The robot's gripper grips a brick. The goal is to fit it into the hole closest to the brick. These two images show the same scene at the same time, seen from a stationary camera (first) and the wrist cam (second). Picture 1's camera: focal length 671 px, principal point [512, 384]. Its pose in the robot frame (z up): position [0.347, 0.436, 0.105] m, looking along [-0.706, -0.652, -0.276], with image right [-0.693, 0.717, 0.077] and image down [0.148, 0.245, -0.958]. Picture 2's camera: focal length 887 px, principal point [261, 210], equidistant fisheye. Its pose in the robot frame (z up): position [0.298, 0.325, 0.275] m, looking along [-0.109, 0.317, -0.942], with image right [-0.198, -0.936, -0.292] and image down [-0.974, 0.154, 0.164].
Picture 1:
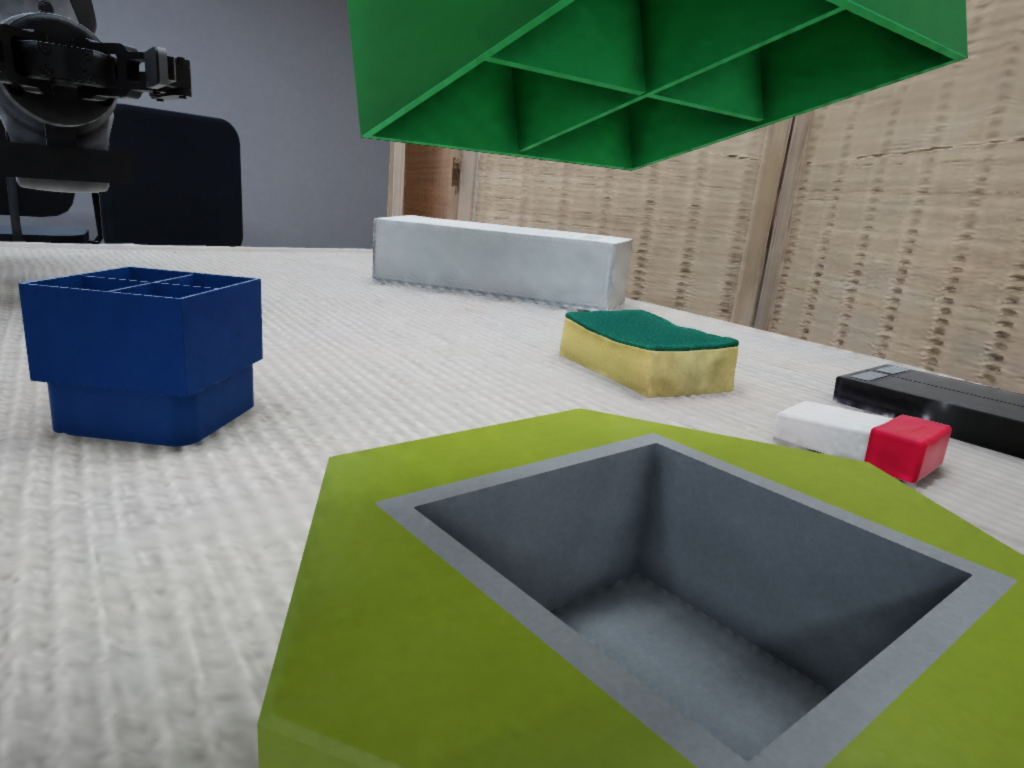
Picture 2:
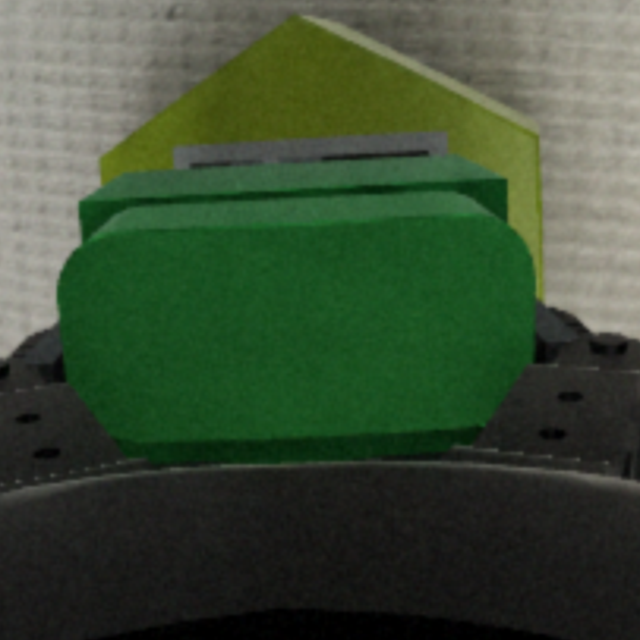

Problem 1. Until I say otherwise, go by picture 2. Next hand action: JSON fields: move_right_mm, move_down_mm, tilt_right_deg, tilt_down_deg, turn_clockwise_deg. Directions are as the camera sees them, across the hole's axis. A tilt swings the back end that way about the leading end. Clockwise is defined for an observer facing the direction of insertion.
{"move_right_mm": -13.5, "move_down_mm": 7.8, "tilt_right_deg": -15, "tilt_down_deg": 1, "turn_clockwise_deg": -1}
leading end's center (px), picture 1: [645, 100]
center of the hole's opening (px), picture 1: [683, 539]
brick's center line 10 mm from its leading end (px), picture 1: [641, 30]
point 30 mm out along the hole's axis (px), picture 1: [712, 366]
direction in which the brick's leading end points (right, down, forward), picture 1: [0.08, 0.99, 0.07]
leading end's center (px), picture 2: [299, 325]
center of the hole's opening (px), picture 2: [314, 277]
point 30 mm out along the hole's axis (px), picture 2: [283, 306]
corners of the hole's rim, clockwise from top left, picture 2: [189, 162], [429, 150], [439, 391], [211, 387]
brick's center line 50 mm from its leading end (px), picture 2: [303, 429]
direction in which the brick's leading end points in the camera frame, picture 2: [0.03, -0.16, 0.99]
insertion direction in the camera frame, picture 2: [0.29, -0.16, 0.94]
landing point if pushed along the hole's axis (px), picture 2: [364, 251]
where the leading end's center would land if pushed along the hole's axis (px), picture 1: [594, 515]
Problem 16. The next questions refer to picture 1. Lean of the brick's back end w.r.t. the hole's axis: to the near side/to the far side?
far side
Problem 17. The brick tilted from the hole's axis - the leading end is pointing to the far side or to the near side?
near side
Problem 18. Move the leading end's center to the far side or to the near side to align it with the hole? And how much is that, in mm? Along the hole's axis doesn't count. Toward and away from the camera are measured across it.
near side, 3.2 mm
